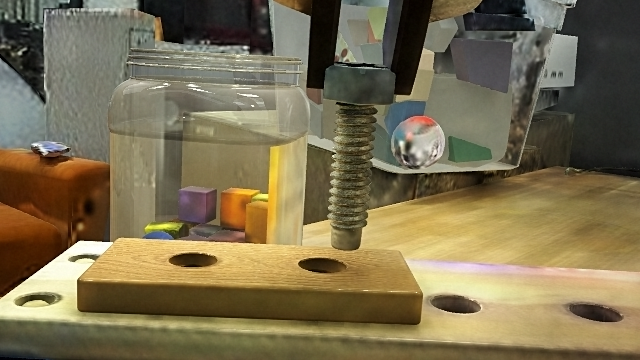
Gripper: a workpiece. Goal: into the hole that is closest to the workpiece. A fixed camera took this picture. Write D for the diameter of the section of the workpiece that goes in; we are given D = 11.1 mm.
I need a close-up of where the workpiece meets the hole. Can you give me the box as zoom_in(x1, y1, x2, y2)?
zoom_in(240, 90, 490, 340)
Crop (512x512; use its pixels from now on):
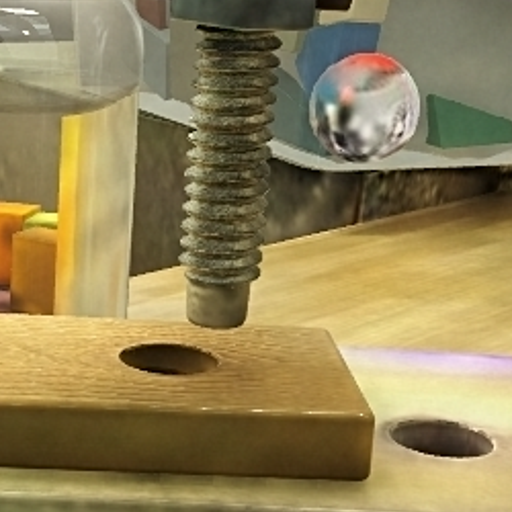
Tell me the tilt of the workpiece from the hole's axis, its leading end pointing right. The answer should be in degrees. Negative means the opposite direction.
-1
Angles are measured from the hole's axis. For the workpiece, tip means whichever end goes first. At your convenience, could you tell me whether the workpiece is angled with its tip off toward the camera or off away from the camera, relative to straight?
Away
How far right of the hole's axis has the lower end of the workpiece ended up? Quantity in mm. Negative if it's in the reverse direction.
6.0
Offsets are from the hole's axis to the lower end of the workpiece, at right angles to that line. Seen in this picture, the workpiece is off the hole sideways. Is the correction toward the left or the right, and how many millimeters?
Toward the left, 6.0 mm
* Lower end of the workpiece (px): [215, 320]
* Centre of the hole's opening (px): [169, 358]
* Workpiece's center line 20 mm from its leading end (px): [227, 180]
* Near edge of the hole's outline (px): [167, 373]
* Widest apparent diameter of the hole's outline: 97 px
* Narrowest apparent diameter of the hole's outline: 30 px
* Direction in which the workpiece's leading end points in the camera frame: [-0.07, 0.97, 0.25]
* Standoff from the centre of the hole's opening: 5.6 mm
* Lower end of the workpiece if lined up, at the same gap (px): [171, 319]
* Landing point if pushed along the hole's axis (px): [213, 359]
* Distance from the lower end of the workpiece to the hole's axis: 6.1 mm
